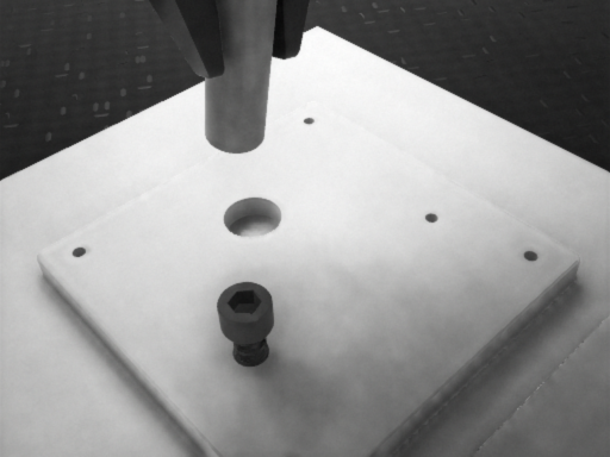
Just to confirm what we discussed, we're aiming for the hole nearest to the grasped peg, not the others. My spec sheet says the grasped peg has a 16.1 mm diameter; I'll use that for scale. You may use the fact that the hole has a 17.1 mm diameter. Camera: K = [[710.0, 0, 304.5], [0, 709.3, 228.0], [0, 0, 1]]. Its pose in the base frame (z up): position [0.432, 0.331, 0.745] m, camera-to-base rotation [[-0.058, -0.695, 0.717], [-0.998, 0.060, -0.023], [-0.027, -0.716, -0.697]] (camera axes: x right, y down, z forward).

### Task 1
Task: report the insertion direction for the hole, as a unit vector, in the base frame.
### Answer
[0.00, 0.00, -1.00]
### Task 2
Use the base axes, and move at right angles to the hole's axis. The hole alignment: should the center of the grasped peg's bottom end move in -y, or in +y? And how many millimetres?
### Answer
2.5 mm -y
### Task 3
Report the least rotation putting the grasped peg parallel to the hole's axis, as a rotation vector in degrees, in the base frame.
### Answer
[-8, 6, 0]
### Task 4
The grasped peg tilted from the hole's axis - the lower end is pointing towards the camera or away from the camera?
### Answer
Away
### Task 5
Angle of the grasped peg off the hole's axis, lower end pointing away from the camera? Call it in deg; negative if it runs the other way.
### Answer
7
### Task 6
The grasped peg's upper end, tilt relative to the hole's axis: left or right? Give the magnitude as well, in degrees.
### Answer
7° right
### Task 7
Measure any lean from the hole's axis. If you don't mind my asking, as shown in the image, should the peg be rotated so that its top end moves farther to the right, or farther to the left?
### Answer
Its top end should move 7° farther to the left.
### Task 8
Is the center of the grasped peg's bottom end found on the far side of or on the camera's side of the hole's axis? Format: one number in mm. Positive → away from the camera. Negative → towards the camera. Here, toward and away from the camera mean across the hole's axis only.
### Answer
1.2
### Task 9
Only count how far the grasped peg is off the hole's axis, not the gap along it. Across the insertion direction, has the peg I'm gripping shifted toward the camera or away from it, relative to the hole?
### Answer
It has shifted away from the camera.
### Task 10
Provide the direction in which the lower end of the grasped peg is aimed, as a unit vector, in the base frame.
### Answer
[0.11, 0.13, -0.99]
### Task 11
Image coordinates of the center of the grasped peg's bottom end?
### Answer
(234, 134)
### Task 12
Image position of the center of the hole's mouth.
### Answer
(252, 216)
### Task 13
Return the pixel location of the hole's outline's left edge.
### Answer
(223, 219)
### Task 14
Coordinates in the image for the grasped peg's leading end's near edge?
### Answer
(236, 155)
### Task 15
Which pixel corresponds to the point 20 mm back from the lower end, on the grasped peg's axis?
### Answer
(237, 74)
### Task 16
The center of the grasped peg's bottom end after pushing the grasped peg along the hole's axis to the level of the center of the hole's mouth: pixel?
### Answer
(244, 214)
